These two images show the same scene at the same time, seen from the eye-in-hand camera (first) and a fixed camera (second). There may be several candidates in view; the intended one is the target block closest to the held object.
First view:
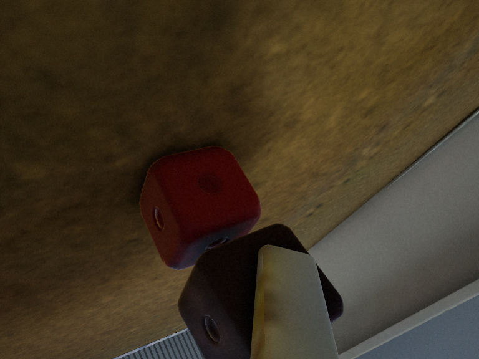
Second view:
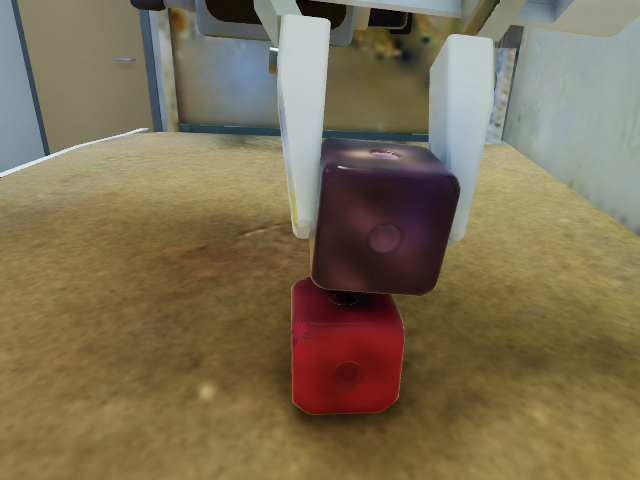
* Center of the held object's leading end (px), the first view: [227, 260]
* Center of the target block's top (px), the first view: [217, 244]
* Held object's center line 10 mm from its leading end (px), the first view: [243, 285]
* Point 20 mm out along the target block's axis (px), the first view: [242, 293]
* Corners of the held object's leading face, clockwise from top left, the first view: [196, 251], [283, 216], [250, 267], [173, 303]
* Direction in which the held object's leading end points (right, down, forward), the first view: [-0.53, -0.73, 0.43]
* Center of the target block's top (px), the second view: [343, 297]
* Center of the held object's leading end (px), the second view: [365, 266]
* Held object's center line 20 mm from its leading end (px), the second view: [376, 206]
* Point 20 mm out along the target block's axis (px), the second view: [346, 238]
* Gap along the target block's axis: 9.2 mm
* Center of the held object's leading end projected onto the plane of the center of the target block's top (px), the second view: [364, 292]
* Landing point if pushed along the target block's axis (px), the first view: [215, 238]

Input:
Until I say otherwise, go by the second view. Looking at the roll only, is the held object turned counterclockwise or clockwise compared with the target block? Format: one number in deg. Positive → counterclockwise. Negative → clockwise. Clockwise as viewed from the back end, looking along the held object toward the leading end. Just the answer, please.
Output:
-1.4

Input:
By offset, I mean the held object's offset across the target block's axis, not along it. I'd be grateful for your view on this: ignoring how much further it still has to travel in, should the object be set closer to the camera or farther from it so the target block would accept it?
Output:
closer

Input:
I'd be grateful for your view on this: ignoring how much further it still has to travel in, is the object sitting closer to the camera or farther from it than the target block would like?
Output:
farther

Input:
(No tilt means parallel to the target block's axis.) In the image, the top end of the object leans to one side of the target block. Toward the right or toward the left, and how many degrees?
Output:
Toward the right, 5.4°

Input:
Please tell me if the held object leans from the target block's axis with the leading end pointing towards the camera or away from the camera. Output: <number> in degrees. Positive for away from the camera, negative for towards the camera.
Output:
2.4

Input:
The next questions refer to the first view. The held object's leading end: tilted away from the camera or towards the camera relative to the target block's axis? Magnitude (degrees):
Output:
2.9° away

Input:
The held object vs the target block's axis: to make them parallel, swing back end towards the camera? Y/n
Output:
No
